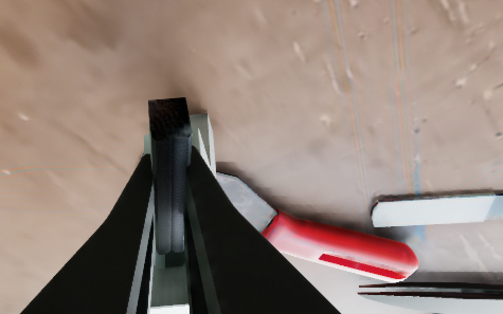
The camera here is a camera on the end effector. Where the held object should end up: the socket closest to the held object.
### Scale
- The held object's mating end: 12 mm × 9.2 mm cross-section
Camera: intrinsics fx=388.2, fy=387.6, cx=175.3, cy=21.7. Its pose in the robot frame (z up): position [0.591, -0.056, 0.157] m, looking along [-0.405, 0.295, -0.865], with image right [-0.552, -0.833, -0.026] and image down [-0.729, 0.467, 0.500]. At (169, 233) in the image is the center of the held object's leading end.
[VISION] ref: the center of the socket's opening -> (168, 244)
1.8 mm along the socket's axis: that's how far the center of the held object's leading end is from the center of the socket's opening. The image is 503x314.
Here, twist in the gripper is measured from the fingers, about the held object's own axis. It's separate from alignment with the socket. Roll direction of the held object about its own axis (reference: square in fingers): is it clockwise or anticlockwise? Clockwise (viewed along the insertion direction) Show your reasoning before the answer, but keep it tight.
Across its leading end, its midline runs from (154, 235) to (183, 232)
Square in the fingers, that would run from (154, 233) to (183, 233)
So it's rolled about 6° anticlockwise
So: anticlockwise
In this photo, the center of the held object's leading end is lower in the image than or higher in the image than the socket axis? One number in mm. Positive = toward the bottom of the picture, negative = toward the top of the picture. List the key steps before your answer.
Leading end at (169, 233), socket at (168, 244)
Gap along the axis ≈ 1.8 mm
Pushed straight in, it lands at (170, 235)
Its miss has a component of 8.7 px toward the top of the picture
Scale that way ≈ 3.44 px/mm
Offset = 8.7 / 3.44 = 2.5 mm
So: -2.5
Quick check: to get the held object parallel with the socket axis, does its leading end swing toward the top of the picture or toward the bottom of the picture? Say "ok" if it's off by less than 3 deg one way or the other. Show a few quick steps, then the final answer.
Leading end at (169, 233)
50 mm back along its center line: (169, 140)
If it were straight, that would be at (125, 167)
The difference has a component of 26.3 px toward the top of the picture
At about 4.04 px/mm, that's 26.3 / 4.04 = 6.5 mm
Its rear end leans asin(6.5 / 50) = 7° that way, so its leading end points toward the bottom of the picture
So: up
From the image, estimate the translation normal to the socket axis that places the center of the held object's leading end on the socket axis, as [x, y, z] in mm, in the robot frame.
[-0.4, 0.7, 2.4]
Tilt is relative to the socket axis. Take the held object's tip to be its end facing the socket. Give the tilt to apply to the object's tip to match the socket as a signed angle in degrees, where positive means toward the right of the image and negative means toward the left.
+12°
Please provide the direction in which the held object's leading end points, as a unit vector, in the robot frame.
[-0.82, 0.56, -0.14]
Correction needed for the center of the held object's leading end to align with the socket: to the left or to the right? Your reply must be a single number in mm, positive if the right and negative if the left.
-0.4
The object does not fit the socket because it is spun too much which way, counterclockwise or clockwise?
counterclockwise
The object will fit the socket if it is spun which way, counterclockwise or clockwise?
clockwise
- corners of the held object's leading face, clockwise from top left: (153, 217), (180, 213), (185, 251), (156, 255)
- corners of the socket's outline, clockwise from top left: (153, 224), (183, 221), (185, 266), (153, 269)
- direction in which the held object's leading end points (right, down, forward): [-0.02, 0.79, 0.62]
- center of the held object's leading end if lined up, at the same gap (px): (167, 242)
